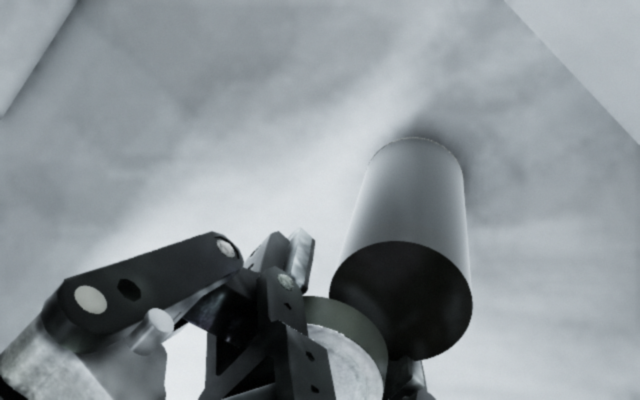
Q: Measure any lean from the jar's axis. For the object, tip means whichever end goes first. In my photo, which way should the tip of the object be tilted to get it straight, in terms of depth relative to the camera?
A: Away from the camera

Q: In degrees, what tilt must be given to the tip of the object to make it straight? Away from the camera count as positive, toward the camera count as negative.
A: +4°

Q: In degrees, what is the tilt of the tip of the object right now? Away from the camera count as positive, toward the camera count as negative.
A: -4°

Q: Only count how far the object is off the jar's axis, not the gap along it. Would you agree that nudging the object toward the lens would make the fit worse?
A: No

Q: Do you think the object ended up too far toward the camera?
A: No

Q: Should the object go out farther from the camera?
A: No

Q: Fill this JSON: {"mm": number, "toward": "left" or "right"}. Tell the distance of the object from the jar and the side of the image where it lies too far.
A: {"mm": 19, "toward": "left"}

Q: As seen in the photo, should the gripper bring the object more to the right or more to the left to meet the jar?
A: It should bring it more to the right.

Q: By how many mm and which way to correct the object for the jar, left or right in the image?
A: 19 mm right
